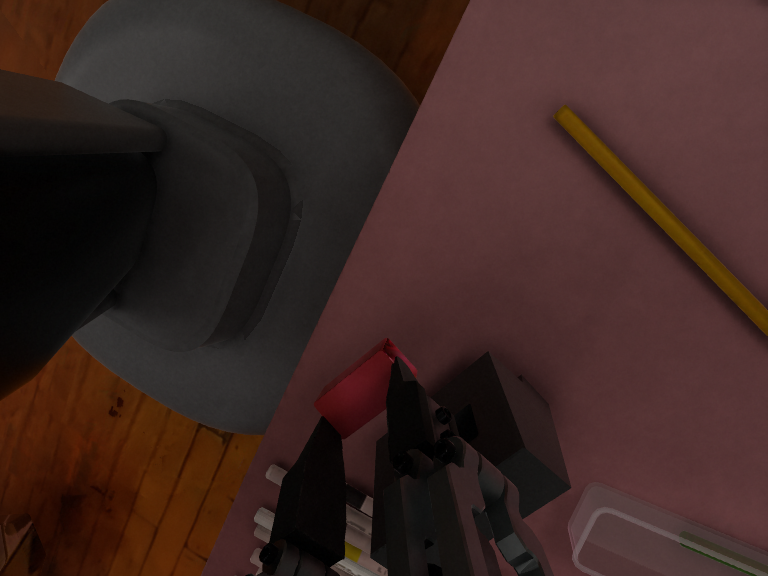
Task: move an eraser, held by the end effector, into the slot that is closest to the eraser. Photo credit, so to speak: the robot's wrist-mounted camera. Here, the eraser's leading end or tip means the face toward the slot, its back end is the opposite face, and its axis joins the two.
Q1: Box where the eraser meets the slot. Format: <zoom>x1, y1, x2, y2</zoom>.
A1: <zoom>250, 260, 520, 530</zoom>
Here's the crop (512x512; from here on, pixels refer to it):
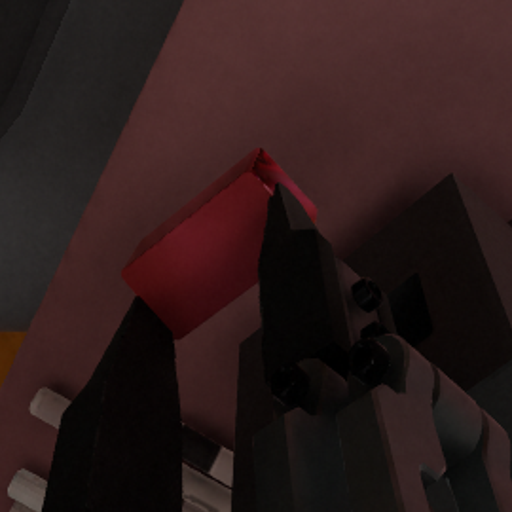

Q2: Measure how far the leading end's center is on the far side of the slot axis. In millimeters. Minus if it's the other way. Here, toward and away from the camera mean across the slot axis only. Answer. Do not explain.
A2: -3.0

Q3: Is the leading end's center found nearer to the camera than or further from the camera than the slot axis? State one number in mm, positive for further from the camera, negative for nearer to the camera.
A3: -3.0

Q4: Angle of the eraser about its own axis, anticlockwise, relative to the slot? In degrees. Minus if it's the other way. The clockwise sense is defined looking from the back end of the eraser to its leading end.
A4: 0

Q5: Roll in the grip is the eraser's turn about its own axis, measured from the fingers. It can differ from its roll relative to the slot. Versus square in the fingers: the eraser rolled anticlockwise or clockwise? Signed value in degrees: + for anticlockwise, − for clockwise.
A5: -1

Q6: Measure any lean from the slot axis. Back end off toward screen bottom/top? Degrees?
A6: Toward screen top, 9°

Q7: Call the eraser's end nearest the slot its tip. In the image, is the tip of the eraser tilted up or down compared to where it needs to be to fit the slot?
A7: down

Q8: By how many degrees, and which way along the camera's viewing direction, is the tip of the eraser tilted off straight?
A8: 9° toward the camera

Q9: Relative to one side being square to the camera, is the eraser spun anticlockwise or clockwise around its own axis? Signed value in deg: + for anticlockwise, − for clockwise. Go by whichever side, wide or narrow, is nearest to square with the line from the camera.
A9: -27

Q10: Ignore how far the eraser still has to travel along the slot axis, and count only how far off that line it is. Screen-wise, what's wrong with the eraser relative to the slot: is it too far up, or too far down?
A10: It's too far down on the screen.

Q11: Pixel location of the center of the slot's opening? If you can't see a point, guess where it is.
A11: (353, 355)

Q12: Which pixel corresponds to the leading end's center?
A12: (249, 276)

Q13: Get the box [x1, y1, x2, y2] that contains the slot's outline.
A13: [285, 270, 434, 442]

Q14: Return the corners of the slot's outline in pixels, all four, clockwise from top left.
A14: (285, 374), (418, 270), (434, 332), (286, 442)

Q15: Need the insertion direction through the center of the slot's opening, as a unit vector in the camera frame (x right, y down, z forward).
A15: [0.72, 0.64, 0.25]

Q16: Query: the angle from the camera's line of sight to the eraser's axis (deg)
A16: 75°

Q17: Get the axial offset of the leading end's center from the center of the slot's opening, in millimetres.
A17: 34.2 mm

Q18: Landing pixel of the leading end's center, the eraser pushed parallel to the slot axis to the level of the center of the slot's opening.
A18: (356, 362)
